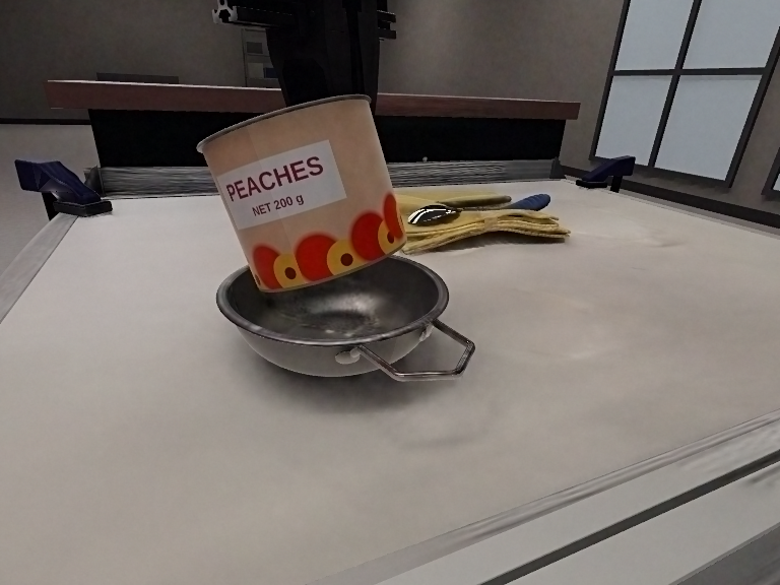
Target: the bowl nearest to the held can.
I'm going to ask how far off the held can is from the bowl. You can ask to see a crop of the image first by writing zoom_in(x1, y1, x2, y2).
zoom_in(70, 70, 510, 510)
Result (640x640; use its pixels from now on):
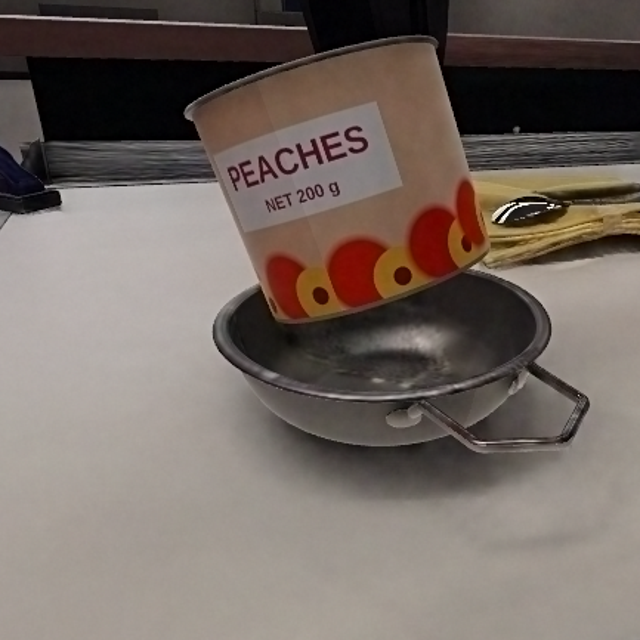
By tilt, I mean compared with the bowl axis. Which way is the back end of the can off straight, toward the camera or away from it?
Away from the camera, by 10.0°.
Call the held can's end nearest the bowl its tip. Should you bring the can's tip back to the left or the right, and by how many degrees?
The left, 17.9°
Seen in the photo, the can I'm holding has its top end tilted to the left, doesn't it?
Yes
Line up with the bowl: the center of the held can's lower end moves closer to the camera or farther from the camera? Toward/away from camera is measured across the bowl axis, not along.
farther
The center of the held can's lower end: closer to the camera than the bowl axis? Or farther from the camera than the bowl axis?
closer
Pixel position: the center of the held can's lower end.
(384, 278)
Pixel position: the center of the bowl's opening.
(387, 312)
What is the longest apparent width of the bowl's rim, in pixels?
306
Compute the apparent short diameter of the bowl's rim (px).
127
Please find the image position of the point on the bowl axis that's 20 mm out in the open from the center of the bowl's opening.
(386, 248)
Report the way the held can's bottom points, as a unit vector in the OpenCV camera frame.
[0.29, 0.92, 0.28]
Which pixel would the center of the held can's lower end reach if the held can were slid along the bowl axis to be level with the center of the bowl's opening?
(384, 321)
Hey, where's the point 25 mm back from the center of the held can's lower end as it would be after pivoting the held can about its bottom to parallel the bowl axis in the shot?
(382, 191)
